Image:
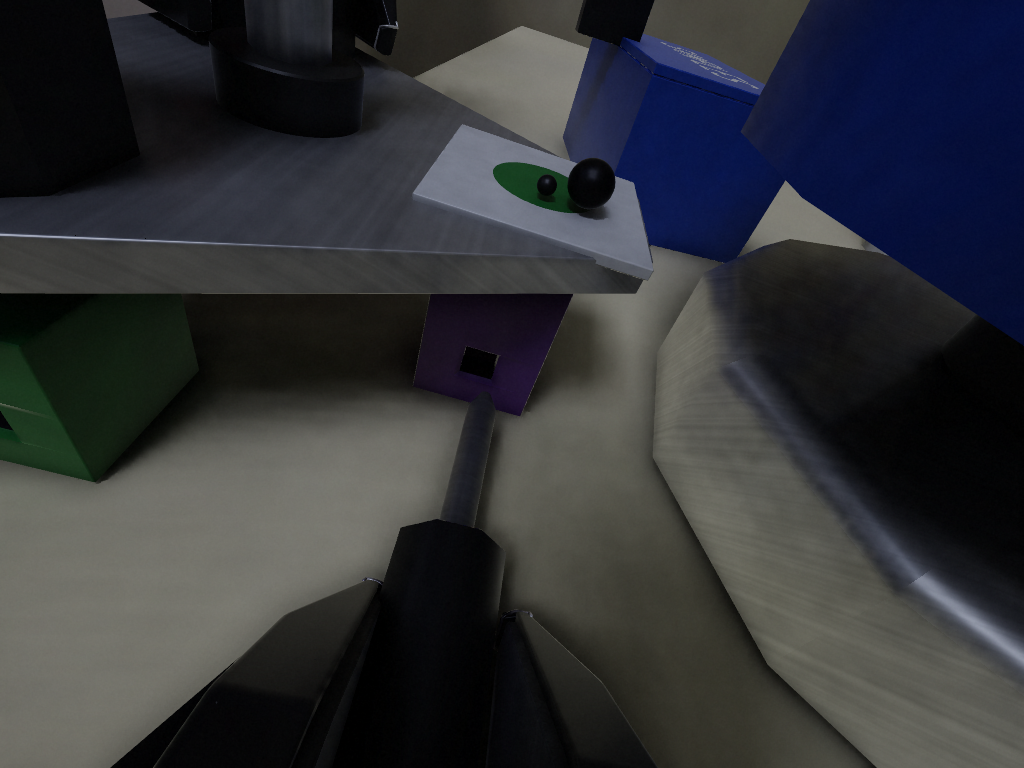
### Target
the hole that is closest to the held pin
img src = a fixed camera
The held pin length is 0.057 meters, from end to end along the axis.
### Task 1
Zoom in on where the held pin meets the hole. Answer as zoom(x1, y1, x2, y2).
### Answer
zoom(390, 350, 650, 610)
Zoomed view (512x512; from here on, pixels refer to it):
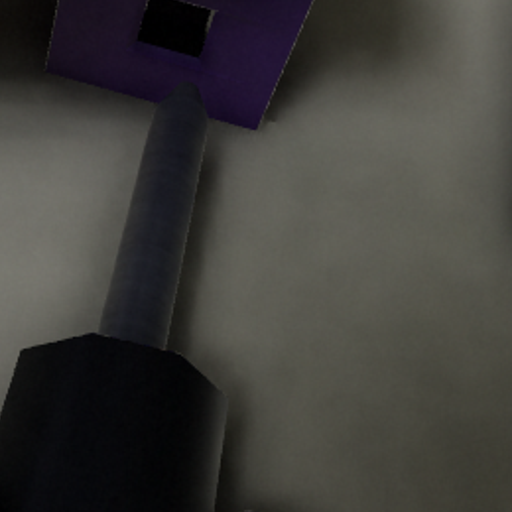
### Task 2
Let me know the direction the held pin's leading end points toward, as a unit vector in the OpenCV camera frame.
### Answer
[0.12, -0.68, 0.72]
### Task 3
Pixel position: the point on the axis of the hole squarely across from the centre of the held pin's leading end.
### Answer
(164, 66)
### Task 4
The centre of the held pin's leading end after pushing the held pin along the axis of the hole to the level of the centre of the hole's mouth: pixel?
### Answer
(196, 50)
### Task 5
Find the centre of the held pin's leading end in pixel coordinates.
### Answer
(188, 87)
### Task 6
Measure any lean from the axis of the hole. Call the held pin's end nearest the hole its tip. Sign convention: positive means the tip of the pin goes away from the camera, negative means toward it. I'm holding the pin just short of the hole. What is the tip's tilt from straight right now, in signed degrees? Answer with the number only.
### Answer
-1.7
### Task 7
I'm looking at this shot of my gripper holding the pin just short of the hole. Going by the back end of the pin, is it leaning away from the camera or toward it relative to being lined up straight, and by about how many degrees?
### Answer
Away from the camera, 1.7°
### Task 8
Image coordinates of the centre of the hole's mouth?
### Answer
(174, 30)
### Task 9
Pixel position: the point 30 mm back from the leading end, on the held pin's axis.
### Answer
(117, 399)
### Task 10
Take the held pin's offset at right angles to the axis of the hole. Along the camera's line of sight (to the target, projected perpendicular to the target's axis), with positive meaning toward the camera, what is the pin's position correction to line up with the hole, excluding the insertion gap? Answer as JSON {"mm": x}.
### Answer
{"mm": 1.8}
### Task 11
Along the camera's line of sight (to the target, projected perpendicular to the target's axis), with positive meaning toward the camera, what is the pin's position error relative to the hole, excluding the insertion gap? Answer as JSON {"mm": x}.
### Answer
{"mm": -1.8}
